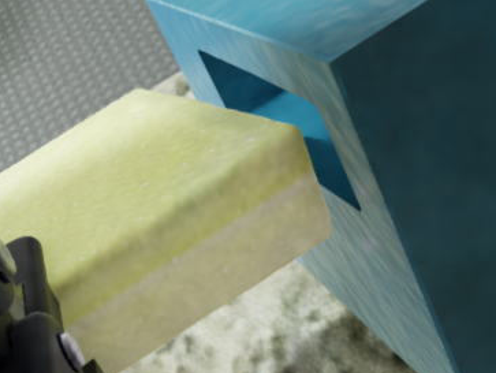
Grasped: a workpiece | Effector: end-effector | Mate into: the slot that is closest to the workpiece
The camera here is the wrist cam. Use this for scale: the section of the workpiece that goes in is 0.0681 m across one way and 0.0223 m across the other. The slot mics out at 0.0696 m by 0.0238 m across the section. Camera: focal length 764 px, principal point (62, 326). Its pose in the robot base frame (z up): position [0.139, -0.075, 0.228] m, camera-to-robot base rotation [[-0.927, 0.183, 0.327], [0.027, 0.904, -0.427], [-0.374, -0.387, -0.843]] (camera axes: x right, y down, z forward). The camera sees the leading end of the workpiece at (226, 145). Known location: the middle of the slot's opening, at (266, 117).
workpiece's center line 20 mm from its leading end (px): (145, 196)
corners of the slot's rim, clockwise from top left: (195, 46), (316, 104), (363, 213), (234, 126)
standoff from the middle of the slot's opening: 12 mm
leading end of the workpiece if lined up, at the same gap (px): (218, 148)
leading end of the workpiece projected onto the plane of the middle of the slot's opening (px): (277, 112)

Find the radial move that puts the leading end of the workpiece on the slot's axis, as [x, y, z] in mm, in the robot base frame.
[2.5, -5.9, -8.0]

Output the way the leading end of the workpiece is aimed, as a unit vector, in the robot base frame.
[-0.86, -0.49, -0.16]

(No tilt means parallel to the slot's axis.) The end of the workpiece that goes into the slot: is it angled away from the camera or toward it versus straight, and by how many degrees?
Away from the camera, 11°

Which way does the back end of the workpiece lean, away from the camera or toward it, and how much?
Toward the camera, 11 degrees.

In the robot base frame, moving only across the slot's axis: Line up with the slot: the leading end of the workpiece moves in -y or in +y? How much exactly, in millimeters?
6 mm -y

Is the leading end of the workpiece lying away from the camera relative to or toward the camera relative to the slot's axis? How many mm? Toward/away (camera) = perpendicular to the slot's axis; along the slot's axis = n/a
10 mm toward

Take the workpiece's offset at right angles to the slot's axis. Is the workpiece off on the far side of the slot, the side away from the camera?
No

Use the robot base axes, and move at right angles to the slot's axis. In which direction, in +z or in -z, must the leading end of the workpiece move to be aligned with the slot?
-z

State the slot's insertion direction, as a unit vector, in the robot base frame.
[-0.92, -0.39, 0.00]

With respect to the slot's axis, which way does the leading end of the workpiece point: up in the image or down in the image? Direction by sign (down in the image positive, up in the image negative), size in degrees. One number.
0

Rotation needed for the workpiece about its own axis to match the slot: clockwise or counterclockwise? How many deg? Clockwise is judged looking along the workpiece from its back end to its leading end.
1° counterclockwise
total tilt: 11°
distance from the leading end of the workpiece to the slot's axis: 10 mm
